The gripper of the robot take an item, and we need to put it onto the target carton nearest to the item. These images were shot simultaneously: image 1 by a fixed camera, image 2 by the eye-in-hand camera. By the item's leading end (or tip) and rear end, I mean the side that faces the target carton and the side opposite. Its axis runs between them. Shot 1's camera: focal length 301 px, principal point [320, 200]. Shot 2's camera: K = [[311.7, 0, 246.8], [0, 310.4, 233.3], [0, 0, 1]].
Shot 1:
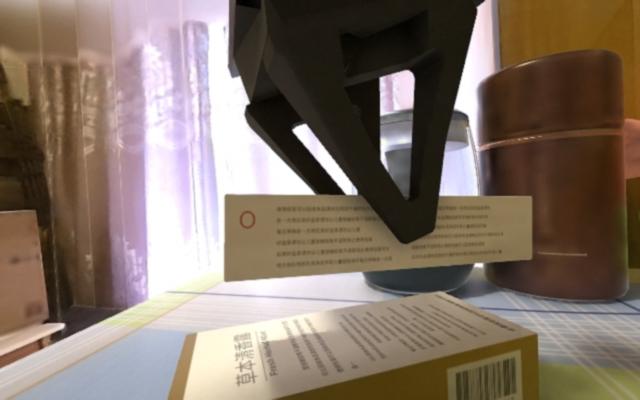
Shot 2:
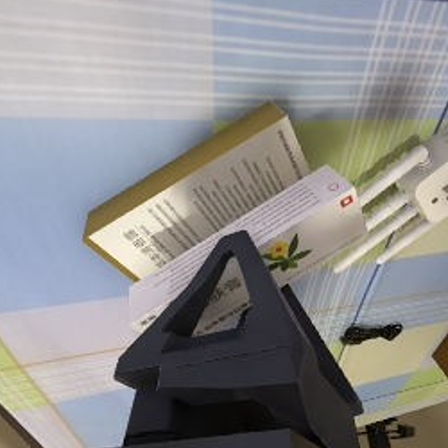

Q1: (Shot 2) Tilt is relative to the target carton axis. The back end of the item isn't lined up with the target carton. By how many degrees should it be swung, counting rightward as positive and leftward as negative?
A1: -3°

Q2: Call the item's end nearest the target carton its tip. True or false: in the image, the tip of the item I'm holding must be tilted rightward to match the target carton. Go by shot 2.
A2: True

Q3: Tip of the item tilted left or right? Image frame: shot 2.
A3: Left

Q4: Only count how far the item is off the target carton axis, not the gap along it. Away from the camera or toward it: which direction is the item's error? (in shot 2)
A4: Away from the camera.

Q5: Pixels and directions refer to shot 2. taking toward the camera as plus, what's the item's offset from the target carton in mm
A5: -5.1 mm

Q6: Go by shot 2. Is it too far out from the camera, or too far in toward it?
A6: Too far out from the camera, 5.1 mm.

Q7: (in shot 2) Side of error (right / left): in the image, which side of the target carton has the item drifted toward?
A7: Right

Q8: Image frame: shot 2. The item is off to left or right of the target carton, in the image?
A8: Right
